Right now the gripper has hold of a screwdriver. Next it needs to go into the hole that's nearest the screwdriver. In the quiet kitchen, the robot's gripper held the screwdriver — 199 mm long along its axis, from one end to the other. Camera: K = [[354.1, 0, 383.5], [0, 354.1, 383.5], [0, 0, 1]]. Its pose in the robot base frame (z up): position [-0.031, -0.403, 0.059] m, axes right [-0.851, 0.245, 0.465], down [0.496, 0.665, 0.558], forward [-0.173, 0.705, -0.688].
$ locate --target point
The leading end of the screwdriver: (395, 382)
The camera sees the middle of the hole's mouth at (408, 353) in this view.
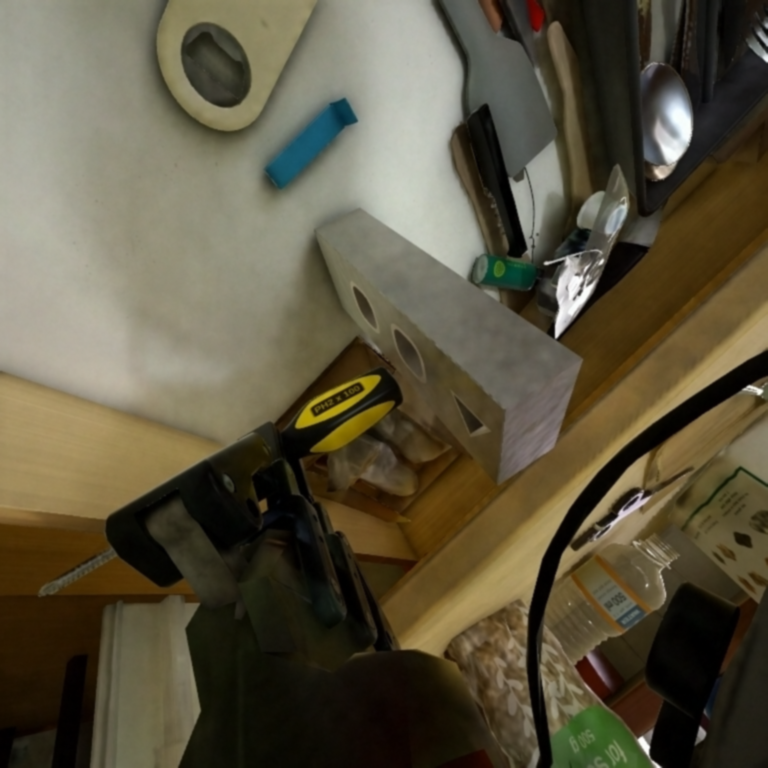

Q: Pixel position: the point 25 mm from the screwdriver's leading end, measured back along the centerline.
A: (357, 405)
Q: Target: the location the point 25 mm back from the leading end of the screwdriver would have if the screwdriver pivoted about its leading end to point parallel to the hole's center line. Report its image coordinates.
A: (357, 404)
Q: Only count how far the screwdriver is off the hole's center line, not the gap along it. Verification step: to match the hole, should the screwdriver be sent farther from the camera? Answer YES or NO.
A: NO
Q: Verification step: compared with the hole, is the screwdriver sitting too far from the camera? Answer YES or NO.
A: YES
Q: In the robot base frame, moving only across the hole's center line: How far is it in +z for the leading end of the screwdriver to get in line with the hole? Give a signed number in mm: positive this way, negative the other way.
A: -0.7
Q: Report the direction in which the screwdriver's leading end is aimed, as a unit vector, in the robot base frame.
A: [-1.00, -0.01, 0.00]
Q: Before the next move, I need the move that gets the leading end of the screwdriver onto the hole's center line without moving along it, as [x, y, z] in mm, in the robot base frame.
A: [0.0, -13.7, -0.7]
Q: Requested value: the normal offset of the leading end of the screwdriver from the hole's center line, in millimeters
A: 13.7
